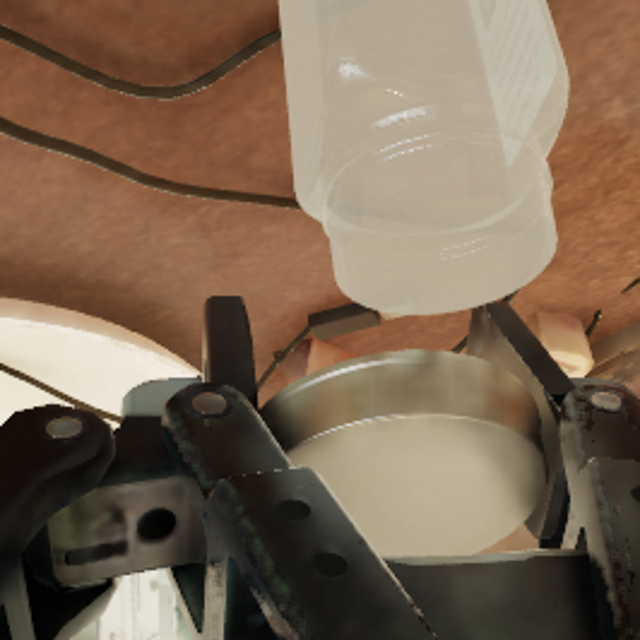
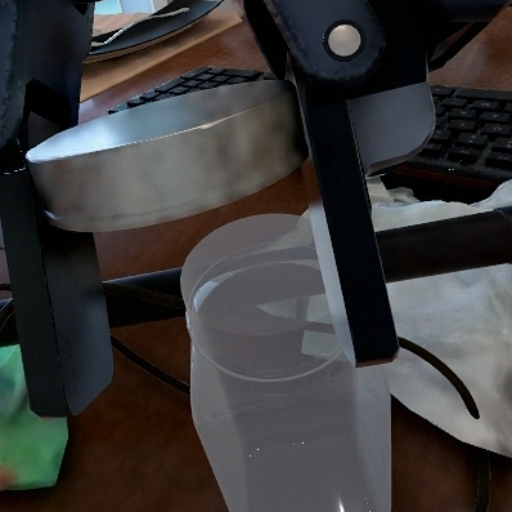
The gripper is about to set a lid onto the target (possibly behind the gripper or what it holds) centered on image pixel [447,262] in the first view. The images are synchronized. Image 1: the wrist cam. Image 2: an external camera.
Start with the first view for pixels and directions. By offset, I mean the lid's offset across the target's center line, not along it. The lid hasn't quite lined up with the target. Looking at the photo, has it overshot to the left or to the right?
It has overshot to the left.

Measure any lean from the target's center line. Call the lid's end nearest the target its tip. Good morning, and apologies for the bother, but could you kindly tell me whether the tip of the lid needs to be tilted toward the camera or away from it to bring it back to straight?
Toward

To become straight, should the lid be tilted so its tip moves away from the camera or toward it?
It should be tilted so its tip moves toward the camera.

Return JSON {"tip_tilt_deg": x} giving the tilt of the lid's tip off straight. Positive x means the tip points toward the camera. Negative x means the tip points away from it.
{"tip_tilt_deg": -15.4}

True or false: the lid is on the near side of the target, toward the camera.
False

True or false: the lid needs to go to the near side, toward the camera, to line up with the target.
True

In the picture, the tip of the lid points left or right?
left

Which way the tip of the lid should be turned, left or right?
It should be turned to the right.
